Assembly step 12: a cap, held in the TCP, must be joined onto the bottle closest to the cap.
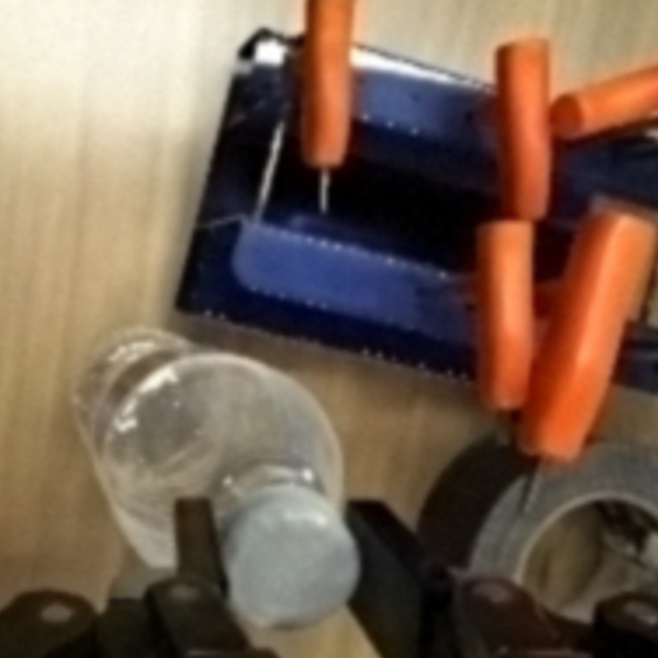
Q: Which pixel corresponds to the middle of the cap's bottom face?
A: [279, 543]

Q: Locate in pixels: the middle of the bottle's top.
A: [280, 520]

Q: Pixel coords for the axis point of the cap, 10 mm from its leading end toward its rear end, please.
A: [289, 574]

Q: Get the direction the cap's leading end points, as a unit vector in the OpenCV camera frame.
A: [-0.01, -0.33, 0.94]

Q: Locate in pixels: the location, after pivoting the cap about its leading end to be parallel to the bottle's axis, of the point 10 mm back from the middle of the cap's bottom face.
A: [296, 562]

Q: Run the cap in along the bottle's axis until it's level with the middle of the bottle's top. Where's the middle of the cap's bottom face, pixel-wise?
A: [258, 522]

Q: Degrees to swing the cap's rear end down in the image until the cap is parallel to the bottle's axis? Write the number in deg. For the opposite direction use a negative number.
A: -14

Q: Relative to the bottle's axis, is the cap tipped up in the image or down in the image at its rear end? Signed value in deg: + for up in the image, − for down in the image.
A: -14
